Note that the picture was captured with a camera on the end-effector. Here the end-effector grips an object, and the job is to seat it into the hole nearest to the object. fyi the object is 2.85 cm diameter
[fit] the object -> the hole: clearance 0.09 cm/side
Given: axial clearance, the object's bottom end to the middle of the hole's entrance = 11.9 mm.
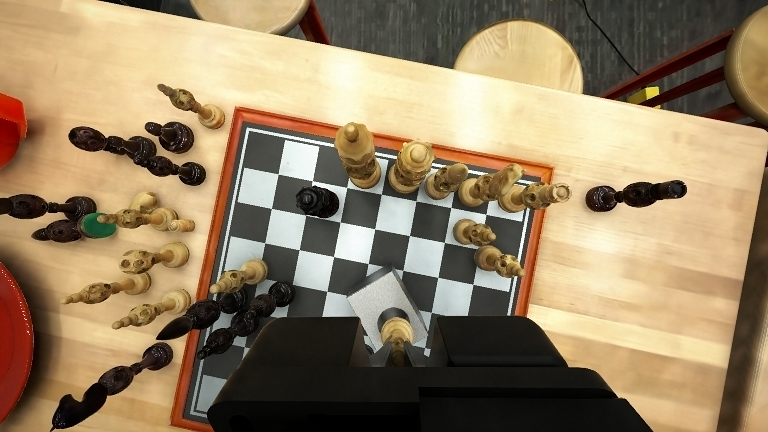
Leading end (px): (396, 334)
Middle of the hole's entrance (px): (393, 324)
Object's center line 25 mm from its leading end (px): (397, 342)
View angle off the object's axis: 13°
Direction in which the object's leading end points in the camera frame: [0.04, 0.25, 0.97]
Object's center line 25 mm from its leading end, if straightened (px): (398, 350)
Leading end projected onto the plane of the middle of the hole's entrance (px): (396, 328)
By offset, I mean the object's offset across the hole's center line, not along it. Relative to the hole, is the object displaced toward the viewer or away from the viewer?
Away from the viewer
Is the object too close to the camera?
No.
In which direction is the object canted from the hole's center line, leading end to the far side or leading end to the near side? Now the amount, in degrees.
Far side, 13°
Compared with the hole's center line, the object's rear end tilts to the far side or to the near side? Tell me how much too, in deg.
Near side, 13°
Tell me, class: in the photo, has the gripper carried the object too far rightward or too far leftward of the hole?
It has carried it too far rightward.
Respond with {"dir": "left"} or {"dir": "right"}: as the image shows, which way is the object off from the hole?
{"dir": "right"}
